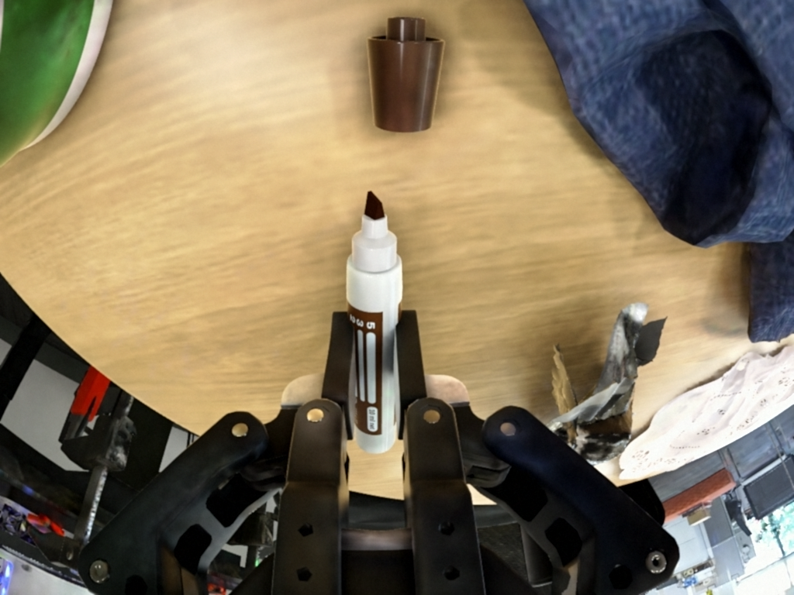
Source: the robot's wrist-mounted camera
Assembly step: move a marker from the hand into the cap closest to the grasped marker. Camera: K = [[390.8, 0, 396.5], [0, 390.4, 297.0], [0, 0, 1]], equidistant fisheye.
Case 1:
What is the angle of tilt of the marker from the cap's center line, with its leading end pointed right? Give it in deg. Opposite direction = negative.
1
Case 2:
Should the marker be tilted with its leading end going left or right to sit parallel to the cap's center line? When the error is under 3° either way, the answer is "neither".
neither
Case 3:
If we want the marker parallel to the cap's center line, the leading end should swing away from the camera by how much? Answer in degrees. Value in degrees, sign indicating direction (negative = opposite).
-6
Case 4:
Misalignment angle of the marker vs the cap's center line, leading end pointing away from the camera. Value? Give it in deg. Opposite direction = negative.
6
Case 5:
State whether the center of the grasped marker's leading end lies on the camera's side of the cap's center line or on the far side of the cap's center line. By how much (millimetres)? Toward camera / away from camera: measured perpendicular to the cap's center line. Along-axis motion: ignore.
Camera's side, 8.9 mm
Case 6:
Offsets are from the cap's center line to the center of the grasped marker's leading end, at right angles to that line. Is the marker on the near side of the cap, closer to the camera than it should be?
Yes
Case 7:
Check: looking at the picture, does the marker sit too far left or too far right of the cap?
Too far left
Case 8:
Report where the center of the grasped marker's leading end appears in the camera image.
(373, 193)
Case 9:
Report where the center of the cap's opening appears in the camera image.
(402, 123)
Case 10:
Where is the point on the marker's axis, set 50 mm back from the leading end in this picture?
(373, 334)
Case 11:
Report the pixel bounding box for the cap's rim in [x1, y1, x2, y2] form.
[376, 116, 429, 132]
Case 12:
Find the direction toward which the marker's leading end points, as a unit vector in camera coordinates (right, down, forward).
[0.04, -0.80, -0.60]
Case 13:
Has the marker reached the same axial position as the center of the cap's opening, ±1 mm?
No
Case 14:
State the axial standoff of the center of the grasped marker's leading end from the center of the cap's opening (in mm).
16.5 mm
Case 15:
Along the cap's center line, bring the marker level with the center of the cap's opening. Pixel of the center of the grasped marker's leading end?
(373, 134)
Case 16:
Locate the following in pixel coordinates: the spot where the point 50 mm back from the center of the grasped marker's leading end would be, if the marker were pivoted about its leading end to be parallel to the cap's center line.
(375, 324)
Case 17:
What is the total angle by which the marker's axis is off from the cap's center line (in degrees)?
6°
